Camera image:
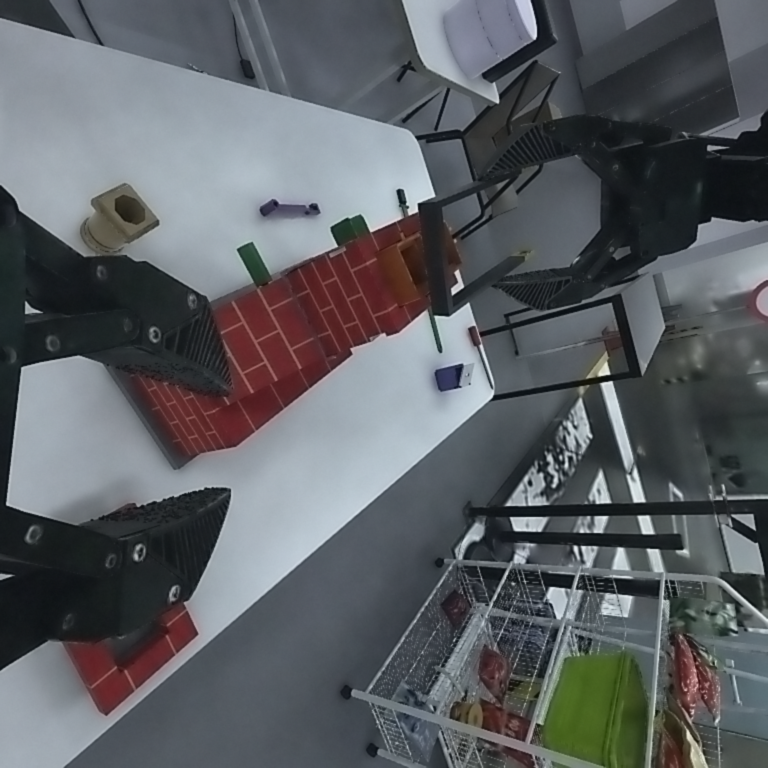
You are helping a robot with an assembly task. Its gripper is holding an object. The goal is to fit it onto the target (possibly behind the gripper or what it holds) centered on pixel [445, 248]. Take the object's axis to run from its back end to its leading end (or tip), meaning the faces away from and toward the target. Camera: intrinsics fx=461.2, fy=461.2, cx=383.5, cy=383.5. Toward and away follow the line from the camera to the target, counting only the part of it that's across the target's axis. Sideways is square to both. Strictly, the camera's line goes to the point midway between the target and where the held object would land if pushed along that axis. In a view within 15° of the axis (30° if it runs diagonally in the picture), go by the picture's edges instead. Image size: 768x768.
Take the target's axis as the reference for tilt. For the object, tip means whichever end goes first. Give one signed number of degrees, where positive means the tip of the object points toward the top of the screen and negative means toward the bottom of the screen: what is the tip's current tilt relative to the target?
19

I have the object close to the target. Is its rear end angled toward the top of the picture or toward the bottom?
Bottom
